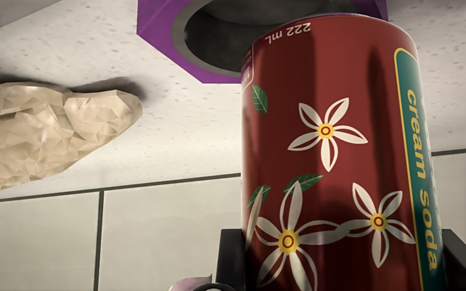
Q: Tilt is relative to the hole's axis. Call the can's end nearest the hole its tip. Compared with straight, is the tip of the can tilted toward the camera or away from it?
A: The tip is tilted 2° away from the camera.

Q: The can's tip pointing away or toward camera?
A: away

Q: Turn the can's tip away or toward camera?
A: toward

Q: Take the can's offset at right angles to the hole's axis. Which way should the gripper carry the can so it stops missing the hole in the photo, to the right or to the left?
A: It should carry it to the left.

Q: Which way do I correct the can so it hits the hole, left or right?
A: left

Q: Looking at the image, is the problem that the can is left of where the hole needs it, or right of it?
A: It's right of it.

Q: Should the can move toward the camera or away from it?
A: away

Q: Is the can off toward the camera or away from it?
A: toward
